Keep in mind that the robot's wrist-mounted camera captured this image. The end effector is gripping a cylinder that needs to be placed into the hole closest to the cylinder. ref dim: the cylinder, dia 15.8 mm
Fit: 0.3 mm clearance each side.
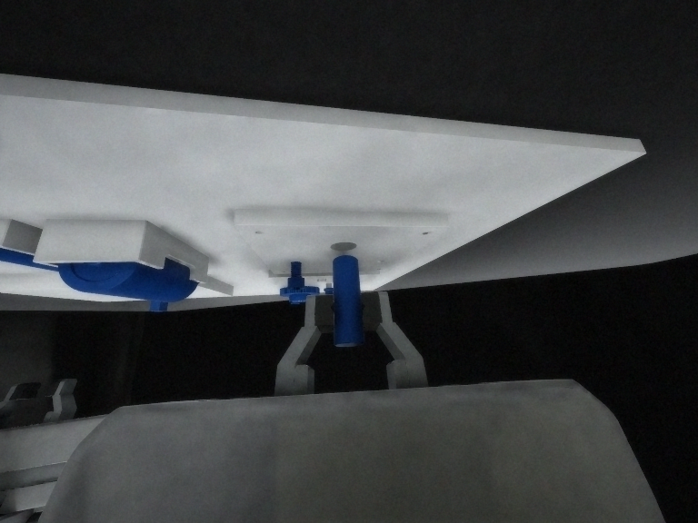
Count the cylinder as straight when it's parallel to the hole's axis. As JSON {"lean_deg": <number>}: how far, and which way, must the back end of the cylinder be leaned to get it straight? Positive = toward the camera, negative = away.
{"lean_deg": -13}
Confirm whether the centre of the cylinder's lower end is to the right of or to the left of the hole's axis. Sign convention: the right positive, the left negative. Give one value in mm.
0.6
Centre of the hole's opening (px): (343, 246)
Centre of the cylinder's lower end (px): (345, 261)
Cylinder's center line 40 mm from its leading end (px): (348, 327)
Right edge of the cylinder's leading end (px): (358, 260)
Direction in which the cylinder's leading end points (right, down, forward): [-0.05, -0.88, 0.47]
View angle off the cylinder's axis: 62 degrees
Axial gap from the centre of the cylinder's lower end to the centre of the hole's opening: 9.7 mm
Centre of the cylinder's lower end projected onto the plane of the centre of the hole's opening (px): (344, 246)
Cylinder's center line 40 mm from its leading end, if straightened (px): (349, 328)
